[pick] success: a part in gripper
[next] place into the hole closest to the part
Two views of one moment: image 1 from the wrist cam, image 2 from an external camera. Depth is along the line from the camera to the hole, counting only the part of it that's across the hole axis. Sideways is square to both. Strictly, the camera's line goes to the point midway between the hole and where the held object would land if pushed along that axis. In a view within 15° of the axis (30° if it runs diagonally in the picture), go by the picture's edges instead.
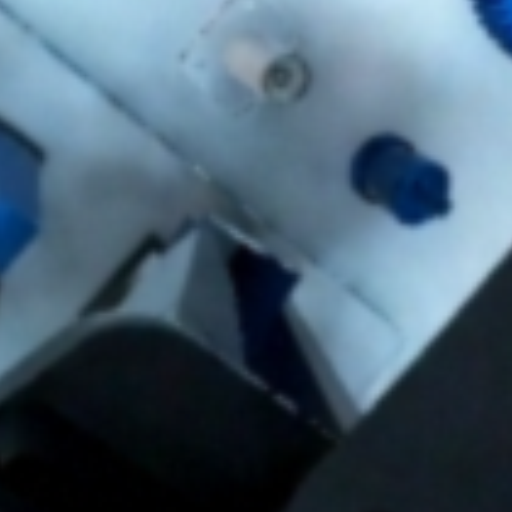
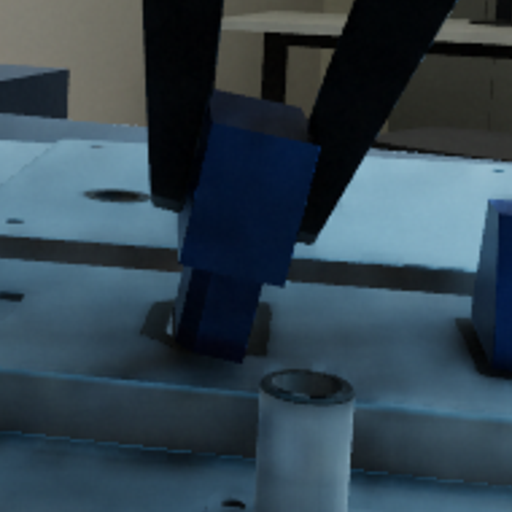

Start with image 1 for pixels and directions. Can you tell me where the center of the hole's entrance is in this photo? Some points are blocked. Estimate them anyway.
(136, 307)
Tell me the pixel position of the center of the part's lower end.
(178, 266)
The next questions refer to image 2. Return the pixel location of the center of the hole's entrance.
(208, 322)
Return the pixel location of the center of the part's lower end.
(206, 329)
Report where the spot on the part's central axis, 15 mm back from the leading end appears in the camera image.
(235, 210)
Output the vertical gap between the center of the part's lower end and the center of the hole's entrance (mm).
2.0
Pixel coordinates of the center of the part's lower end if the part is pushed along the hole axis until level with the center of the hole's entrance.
(205, 346)
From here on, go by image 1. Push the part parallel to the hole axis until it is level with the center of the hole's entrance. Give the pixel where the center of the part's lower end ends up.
(174, 261)
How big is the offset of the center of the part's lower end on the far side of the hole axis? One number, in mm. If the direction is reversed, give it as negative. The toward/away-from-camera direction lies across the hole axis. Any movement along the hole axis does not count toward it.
-2.6
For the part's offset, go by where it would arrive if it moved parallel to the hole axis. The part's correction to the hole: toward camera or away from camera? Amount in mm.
Away from camera, 2.6 mm.
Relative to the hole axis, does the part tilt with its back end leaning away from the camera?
no
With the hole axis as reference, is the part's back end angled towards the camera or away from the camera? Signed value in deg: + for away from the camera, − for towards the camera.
-11
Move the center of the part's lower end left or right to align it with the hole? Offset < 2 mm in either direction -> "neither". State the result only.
left
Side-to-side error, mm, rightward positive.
9.8 mm
